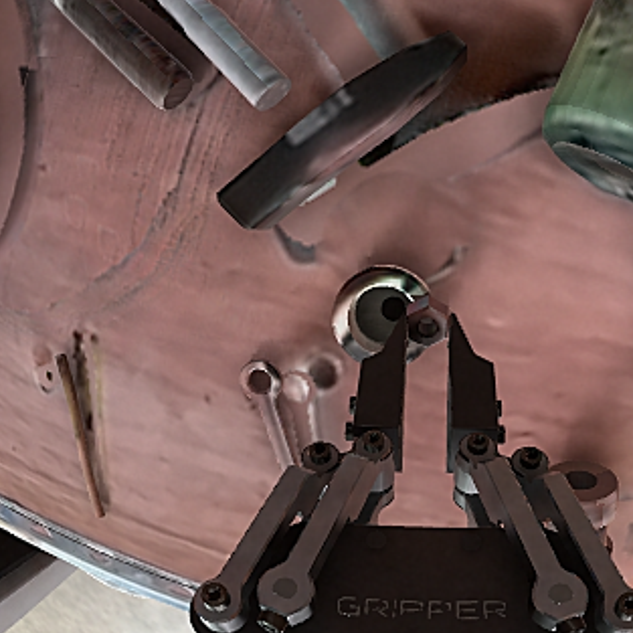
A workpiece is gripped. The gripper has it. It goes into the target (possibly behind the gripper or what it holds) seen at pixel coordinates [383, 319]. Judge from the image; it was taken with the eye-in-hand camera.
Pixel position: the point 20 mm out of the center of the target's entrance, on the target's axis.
(377, 329)
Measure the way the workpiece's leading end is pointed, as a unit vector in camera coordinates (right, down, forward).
[0.01, -0.33, 0.94]
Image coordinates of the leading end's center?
(427, 315)
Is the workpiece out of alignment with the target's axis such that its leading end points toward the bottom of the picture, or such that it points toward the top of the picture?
Up
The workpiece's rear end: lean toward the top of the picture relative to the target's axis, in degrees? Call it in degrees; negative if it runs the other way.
-17
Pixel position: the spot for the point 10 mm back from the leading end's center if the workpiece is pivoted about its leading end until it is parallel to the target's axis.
(426, 319)
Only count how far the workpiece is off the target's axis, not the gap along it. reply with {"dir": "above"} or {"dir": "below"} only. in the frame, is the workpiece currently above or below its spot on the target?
{"dir": "above"}
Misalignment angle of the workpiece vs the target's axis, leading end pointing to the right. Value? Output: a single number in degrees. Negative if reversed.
-1
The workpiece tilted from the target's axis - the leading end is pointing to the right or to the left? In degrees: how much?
Left, 1°
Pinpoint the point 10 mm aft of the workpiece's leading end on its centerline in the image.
(427, 328)
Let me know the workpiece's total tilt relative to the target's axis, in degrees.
17°
